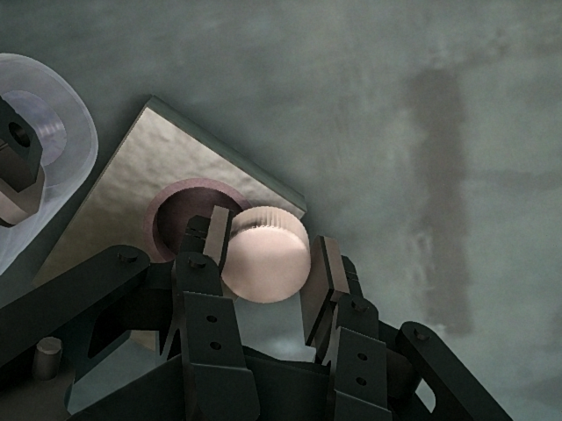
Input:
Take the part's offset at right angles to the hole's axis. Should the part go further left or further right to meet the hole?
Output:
left
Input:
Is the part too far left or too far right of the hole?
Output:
right
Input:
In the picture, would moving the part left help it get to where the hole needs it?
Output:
Yes
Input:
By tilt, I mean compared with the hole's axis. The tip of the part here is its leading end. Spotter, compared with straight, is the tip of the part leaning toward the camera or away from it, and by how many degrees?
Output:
Toward the camera, 5°
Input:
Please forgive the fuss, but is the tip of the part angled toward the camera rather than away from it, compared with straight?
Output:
Yes
